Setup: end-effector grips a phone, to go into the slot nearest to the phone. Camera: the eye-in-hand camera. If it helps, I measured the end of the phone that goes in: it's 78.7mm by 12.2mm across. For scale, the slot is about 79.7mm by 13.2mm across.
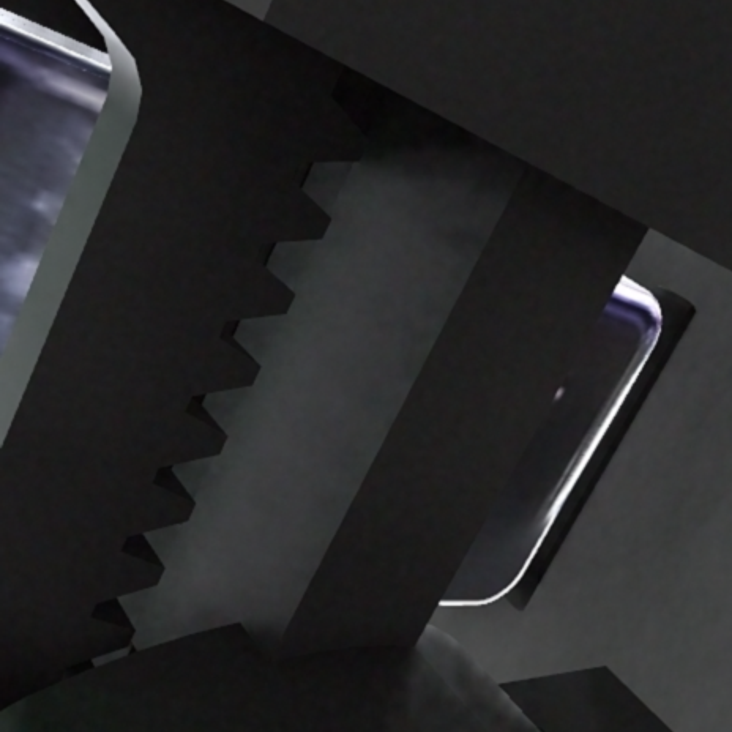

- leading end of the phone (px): (573, 449)
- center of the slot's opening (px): (586, 451)
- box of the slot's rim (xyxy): [488, 280, 699, 615]
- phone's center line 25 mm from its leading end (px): (496, 435)
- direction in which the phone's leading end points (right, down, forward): [0.68, 0.17, 0.71]
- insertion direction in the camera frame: [0.67, 0.17, 0.72]
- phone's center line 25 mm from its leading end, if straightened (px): (496, 435)
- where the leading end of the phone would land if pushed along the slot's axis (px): (578, 450)
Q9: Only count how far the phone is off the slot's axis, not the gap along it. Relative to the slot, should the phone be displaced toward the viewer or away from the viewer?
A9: Toward the viewer
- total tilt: 0.3 degrees
